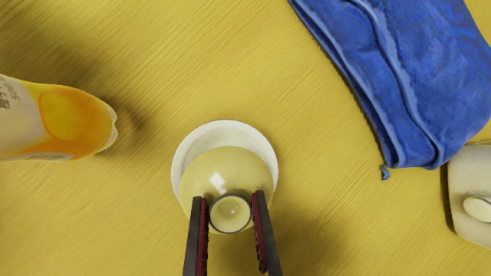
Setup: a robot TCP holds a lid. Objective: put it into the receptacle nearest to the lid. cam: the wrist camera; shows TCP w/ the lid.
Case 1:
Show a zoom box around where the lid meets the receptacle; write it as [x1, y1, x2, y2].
[130, 46, 360, 276]
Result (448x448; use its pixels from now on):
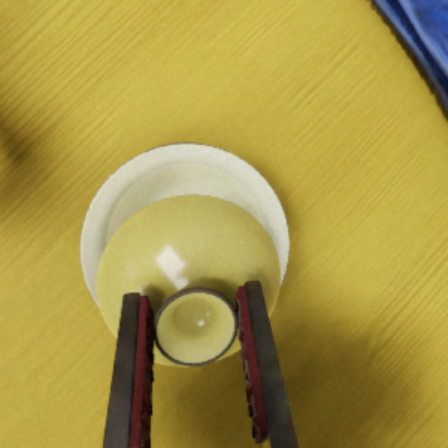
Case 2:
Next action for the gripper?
Tilt the lid's back end 9° up in the image, pivoting on its leading end. Shift the lid 13 mm up in the image. Then push it straight in.
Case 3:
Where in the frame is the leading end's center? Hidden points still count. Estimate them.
(191, 282)
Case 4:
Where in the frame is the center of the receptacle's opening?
(188, 247)
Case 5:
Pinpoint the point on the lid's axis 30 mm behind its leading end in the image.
(196, 326)
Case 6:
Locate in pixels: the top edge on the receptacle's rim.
(188, 146)
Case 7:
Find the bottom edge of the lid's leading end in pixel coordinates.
(191, 363)
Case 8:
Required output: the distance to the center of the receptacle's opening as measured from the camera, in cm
15.0 cm
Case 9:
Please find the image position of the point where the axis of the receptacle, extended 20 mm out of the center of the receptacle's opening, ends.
(188, 258)
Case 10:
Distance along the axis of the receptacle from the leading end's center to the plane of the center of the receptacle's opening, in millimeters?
Unclear when looking along the axis: about 6 to 22 mm. A side view would help.
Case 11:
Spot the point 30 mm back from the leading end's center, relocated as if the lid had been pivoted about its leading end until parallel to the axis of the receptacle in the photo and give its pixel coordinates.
(193, 312)
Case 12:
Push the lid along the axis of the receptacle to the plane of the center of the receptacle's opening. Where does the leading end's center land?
(191, 277)
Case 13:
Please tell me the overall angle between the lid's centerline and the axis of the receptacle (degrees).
9°
